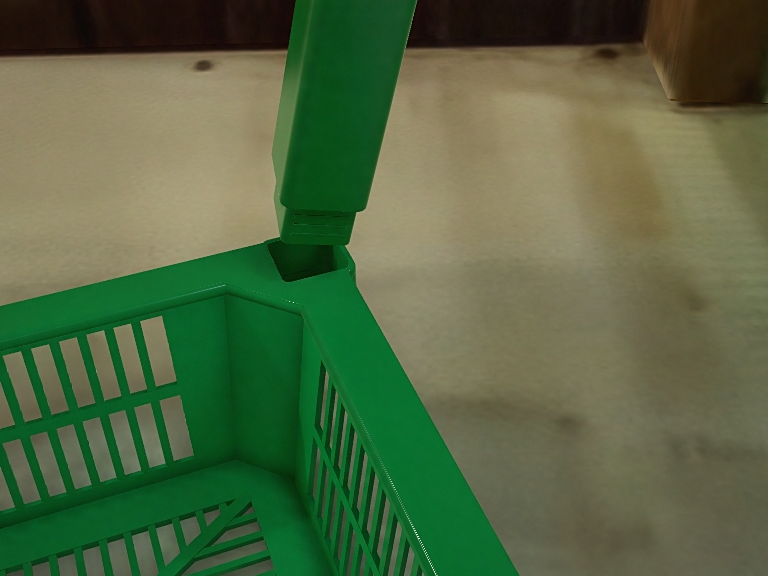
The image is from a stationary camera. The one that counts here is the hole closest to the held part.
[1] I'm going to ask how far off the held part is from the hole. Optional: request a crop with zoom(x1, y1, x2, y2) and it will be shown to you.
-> zoom(90, 0, 470, 380)
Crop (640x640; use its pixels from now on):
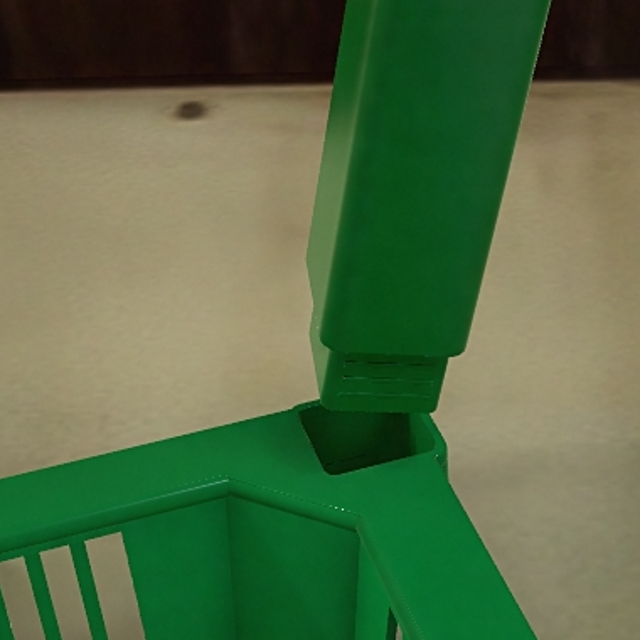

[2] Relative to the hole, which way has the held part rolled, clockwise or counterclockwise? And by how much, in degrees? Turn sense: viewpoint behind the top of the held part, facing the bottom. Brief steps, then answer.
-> Across its bottom, its midline runs from (314, 372) to (429, 376)
Matched to the hole, that would run from (316, 378) to (427, 370)
So it's rolled about 10° clockwise
Answer: clockwise, 10°

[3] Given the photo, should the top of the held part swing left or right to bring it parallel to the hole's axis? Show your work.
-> Bottom at (372, 374)
50 mm back along its center line: (440, 39)
If it were straight, that would be at (342, 22)
The difference has a component of 95.4 px right
At about 8.73 px/mm, that's 95.4 / 8.73 = 10.9 mm
Its top leans asin(10.9 / 50) = 13° that way, so its bottom points left
Answer: left

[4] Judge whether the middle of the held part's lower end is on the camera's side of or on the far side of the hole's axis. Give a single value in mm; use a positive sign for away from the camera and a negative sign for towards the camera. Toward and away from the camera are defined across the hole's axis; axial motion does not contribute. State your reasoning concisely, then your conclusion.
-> Bottom at (372, 374), hole at (366, 428)
Gap along the axis ≈ 13.0 mm
Pushed straight in, it lands at (379, 450)
Its miss has a component of 22.9 px towards the camera
Scale that way ≈ 4.43 px/mm
Offset = 22.9 / 4.43 = 5.2 mm
Answer: -5.2

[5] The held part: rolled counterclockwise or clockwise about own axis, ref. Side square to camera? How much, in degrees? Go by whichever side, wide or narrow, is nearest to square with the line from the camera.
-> counterclockwise, 15°

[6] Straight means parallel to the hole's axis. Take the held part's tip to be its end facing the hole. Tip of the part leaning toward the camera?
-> No

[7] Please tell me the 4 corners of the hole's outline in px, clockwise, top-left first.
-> (295, 410), (402, 384), (439, 448), (327, 476)

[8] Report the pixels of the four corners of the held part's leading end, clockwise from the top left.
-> (308, 335), (420, 340), (438, 415), (321, 411)

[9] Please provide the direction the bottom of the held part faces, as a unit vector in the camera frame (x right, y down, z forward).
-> [-0.20, 0.72, 0.66]

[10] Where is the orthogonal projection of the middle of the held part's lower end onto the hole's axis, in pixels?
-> (359, 353)
